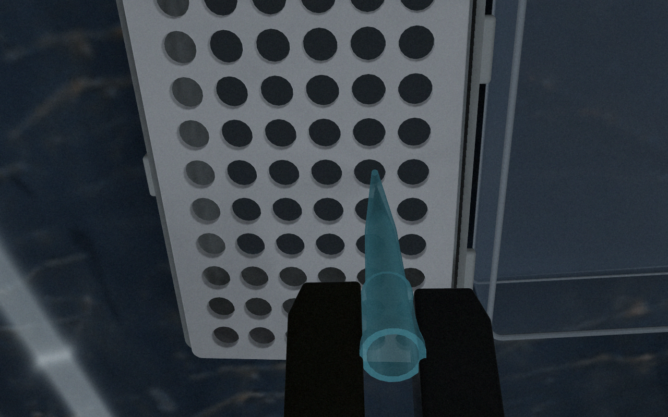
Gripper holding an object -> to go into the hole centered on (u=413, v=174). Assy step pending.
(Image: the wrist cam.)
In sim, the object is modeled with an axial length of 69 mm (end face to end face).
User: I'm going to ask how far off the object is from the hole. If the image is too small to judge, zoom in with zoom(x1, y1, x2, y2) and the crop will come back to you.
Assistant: zoom(270, 100, 470, 300)
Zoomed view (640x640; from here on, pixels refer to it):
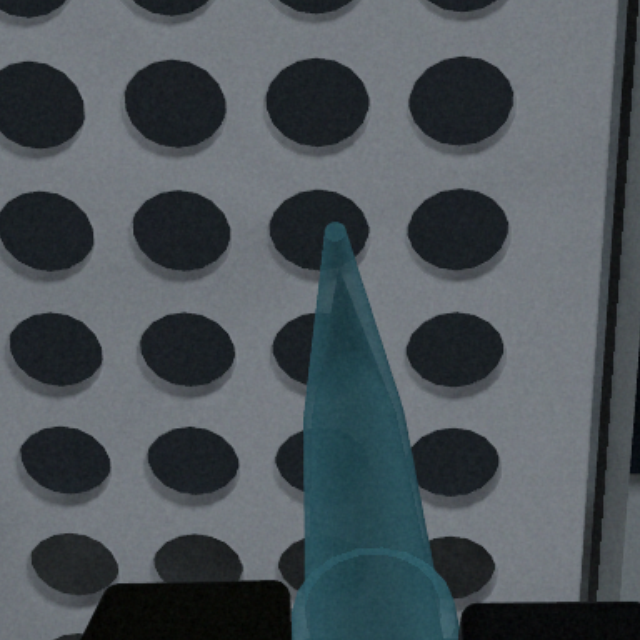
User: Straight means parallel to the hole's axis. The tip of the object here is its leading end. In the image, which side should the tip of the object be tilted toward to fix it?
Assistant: Right
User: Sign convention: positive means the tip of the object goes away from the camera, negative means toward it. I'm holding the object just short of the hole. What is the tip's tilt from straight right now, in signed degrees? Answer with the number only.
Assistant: 4
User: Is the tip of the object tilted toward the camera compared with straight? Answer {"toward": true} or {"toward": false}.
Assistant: {"toward": false}
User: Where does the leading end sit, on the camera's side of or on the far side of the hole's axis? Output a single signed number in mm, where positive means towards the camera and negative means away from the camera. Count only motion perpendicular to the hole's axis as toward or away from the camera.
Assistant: 1.5
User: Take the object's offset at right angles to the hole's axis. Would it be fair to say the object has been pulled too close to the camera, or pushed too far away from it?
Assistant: pulled
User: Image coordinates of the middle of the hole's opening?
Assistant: (458, 236)
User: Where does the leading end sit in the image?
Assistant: (335, 231)
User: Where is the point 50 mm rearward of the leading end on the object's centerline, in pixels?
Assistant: (370, 581)
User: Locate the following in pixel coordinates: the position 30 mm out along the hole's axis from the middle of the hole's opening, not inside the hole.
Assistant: (476, 448)
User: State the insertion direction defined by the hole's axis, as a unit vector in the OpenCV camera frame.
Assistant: [0.07, -0.49, 0.87]
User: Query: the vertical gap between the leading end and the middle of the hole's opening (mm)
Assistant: 1.6 mm
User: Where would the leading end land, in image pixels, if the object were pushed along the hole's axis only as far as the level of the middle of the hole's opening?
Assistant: (335, 222)
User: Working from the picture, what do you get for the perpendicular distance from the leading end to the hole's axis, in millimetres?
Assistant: 9.3 mm
